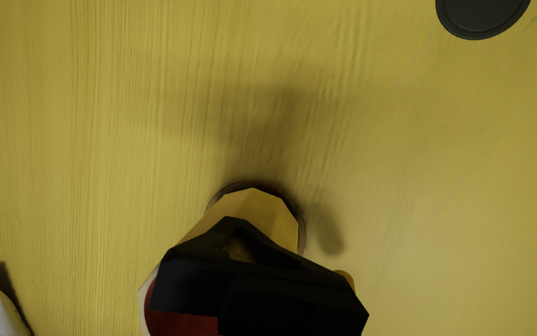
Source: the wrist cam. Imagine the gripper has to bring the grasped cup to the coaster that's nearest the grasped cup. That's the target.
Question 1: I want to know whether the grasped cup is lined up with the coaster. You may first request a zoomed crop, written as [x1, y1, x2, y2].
[160, 106, 390, 336]
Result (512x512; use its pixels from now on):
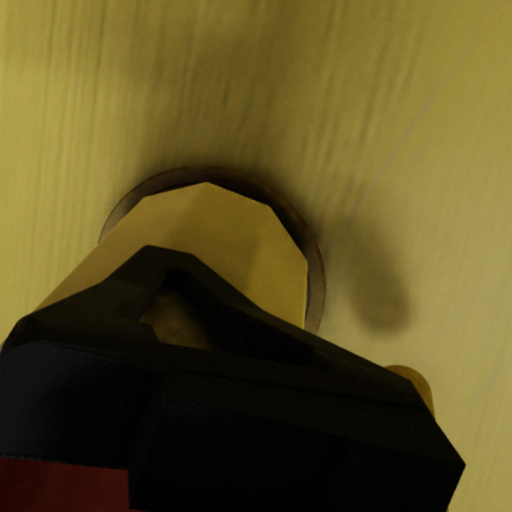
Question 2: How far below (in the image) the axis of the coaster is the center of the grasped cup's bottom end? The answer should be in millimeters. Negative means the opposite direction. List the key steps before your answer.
Leading end at x=206, y=280, coaster at x=205, y=284
Gap along the axis ≈ 8.7 mm
Pushed straight on, it lands at x=211, y=271
Its miss has a component of 13.5 px toward the top of the picture
Scale that way ≈ 2.31 px/mm
Offset = 13.5 / 2.31 = 5.8 mm
Final answer: -5.8
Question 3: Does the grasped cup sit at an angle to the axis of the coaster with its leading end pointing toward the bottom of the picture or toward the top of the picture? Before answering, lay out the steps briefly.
Leading end at x=206, y=280
50 mm back along its center line: x=173, y=352
If it were straight, that would be at x=163, y=347
The difference has a component of 4.5 px toward the bottom of the picture
At about 2.92 px/mm, that's 4.5 / 2.92 = 1.5 mm
Its tail end leans asin(1.5 / 50) = 2° that way, so its leading end points toward the top of the picture
Final answer: Up
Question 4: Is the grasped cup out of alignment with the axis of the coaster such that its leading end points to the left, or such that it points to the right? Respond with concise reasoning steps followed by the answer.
Leading end at x=206, y=280
50 mm back along its center line: x=173, y=352
If it were straight, that would be at x=163, y=347
The difference has a component of 10.0 px to the right
At about 3.07 px/mm, that's 10.0 / 3.07 = 3.3 mm
Its tail end leans asin(3.3 / 50) = 4° that way, so its leading end points to the left
Final answer: Left
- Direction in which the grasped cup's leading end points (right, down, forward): [0.15, -0.23, 0.96]
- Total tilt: 4 deg
